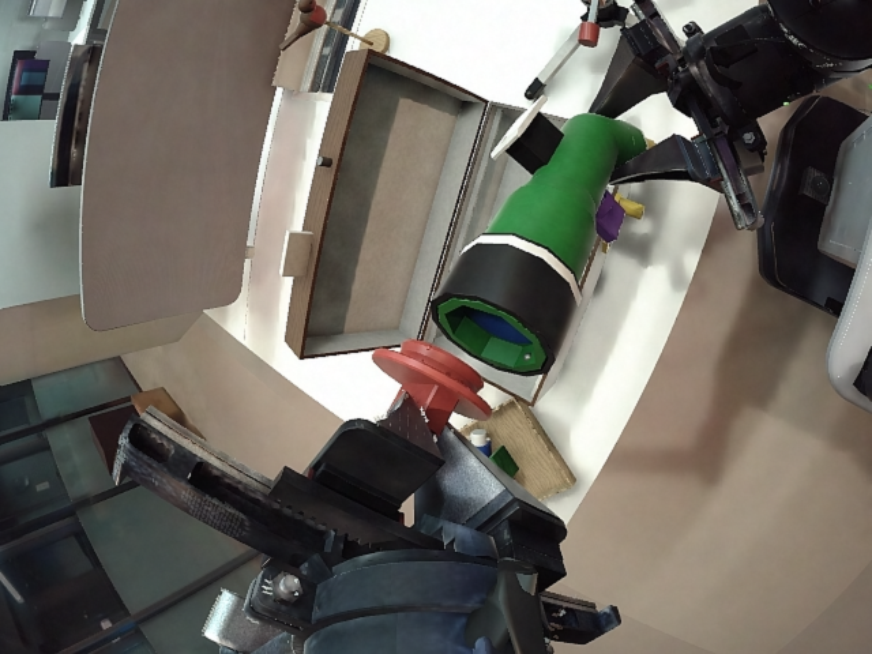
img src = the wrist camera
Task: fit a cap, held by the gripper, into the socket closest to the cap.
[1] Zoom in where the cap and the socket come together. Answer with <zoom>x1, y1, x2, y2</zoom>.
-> <zoom>370, 240, 580, 450</zoom>
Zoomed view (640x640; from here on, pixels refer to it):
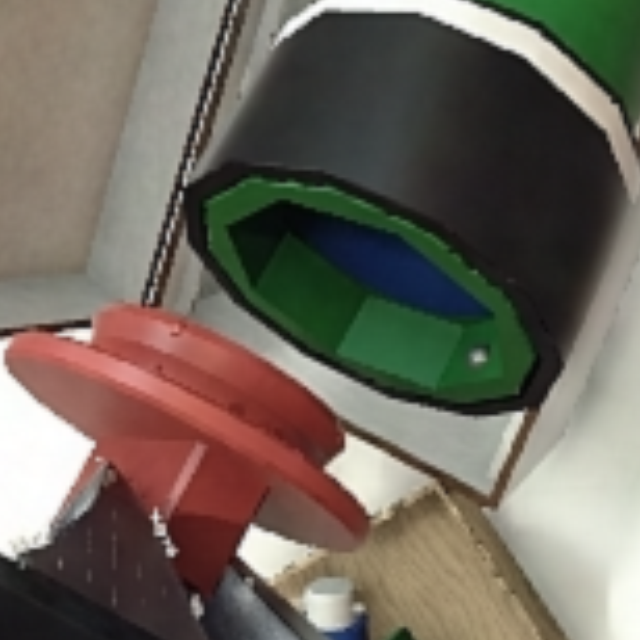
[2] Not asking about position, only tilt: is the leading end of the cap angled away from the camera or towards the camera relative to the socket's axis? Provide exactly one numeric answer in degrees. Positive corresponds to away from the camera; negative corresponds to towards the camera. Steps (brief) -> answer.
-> If it were straight, the cap would be seen about 71° from end-on
It's seen about 77° from end-on
Its back end leans 77 - 71 = 6° away from the camera, so its leading end points towards the camera
Answer: -6
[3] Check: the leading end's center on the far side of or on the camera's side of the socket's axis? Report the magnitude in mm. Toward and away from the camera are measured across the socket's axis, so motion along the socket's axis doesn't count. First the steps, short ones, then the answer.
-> Leading end at (223, 375), socket at (363, 301)
Gap along the axis ≈ 18.1 mm
Pushed straight in, it lands at (281, 276)
Its miss has a component of 18.8 px away from the camera
Scale that way ≈ 2.81 px/mm
Offset = 18.8 / 2.81 = 6.7 mm
Answer: 6.7 mm to the far side
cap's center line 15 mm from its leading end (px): (174, 466)
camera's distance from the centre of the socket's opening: 18.4 cm
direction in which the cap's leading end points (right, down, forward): [0.47, -0.83, 0.30]
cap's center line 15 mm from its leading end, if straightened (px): (172, 462)
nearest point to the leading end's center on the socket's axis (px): (306, 404)
